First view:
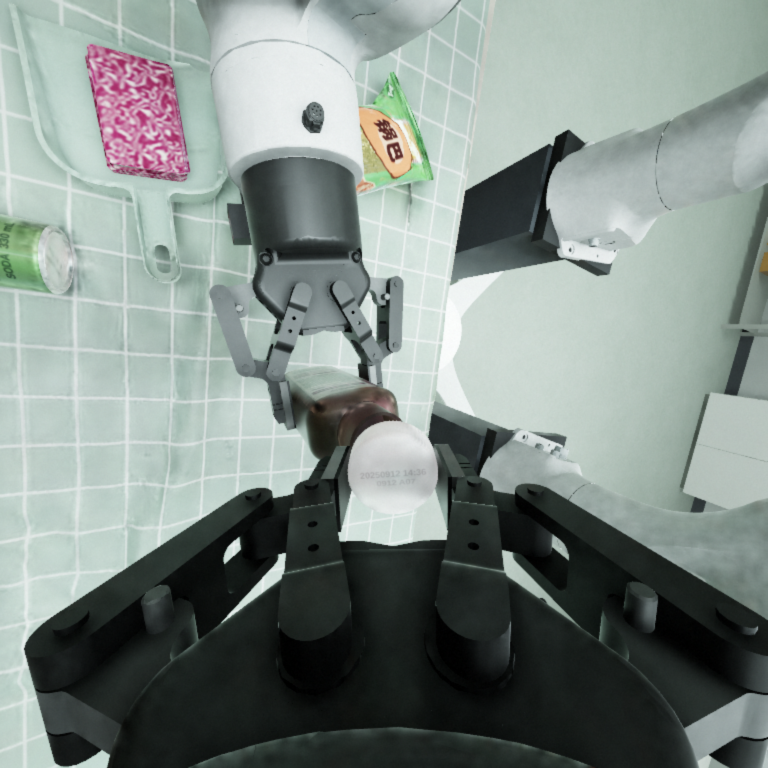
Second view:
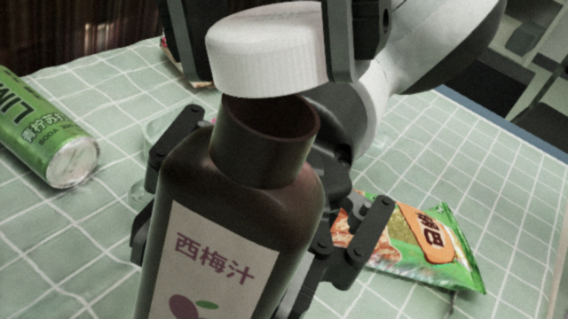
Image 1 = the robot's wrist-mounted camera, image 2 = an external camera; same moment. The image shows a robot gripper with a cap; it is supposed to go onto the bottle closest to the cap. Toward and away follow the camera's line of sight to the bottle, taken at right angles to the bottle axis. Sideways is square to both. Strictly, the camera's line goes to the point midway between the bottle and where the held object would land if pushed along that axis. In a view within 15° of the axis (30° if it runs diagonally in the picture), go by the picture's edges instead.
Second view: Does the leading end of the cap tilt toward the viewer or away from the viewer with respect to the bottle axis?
toward
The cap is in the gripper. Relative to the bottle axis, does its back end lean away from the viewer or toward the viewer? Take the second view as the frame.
away
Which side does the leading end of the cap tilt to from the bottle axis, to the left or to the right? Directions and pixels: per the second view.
right
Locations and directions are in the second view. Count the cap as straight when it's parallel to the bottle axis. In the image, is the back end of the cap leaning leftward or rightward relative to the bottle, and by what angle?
Leftward, 27°
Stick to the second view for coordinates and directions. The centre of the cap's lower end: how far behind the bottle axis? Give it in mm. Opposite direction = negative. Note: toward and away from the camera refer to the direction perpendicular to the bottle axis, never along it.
-2
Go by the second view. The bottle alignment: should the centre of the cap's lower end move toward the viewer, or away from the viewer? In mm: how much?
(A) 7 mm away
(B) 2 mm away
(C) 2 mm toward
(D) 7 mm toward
B
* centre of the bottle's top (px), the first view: [379, 443]
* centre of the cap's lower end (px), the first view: [392, 459]
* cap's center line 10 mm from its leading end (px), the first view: [392, 470]
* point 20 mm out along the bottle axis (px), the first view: [397, 457]
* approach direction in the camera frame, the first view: [-0.44, -0.18, 0.88]
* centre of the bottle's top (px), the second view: [271, 108]
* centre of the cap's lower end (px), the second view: [280, 70]
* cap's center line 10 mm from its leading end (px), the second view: [275, 39]
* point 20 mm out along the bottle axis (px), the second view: [289, 56]
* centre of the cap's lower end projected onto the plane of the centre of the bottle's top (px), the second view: [266, 111]
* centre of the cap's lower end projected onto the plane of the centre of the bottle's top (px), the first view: [378, 448]
